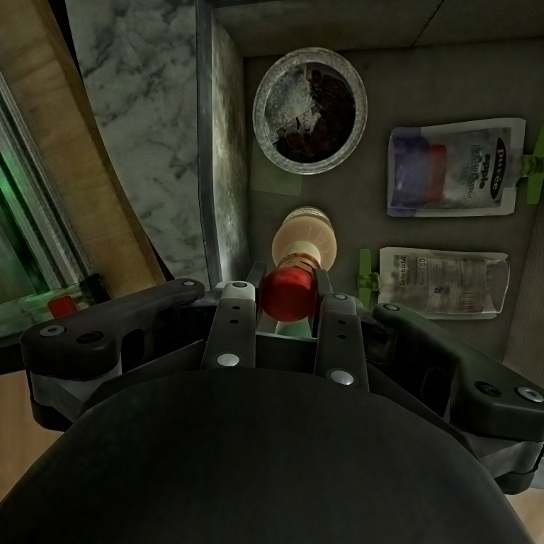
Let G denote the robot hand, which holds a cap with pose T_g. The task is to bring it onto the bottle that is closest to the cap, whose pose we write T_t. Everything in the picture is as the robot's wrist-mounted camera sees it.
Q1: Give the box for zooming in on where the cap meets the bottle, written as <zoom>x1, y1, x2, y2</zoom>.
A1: <zoom>230, 230, 340, 340</zoom>
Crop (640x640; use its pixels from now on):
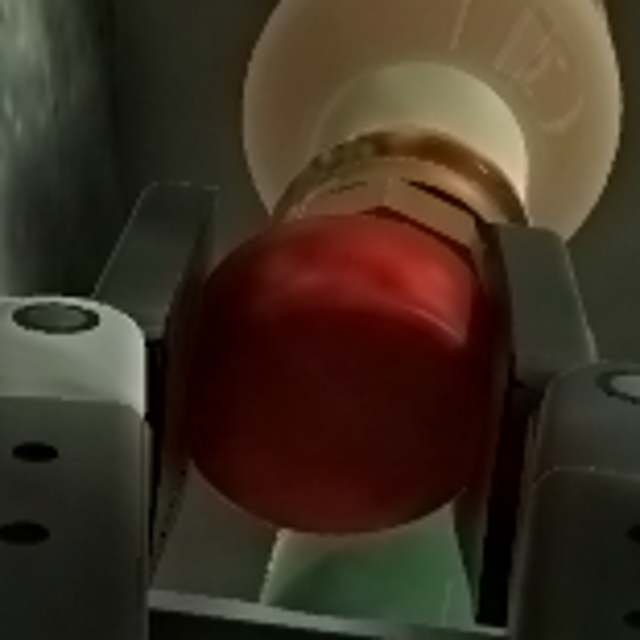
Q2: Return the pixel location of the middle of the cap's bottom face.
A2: [340, 335]
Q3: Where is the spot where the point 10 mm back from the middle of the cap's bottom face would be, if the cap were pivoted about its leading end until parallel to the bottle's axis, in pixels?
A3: [329, 377]
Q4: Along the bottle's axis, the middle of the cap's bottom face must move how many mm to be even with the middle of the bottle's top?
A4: 4.9 mm
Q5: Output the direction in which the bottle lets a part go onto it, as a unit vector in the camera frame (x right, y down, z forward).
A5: [0.14, -0.29, 0.95]
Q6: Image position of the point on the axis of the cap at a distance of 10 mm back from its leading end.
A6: [329, 403]
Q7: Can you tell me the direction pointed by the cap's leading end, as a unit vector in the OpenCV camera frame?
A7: [0.13, -0.51, 0.85]
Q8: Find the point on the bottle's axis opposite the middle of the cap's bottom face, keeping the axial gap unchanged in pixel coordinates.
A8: [370, 342]
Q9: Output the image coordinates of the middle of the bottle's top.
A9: [374, 323]
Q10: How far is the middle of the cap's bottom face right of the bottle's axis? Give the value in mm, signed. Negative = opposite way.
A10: -2.6
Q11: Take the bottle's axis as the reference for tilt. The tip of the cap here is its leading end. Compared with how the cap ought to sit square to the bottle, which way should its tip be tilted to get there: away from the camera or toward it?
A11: Away from the camera
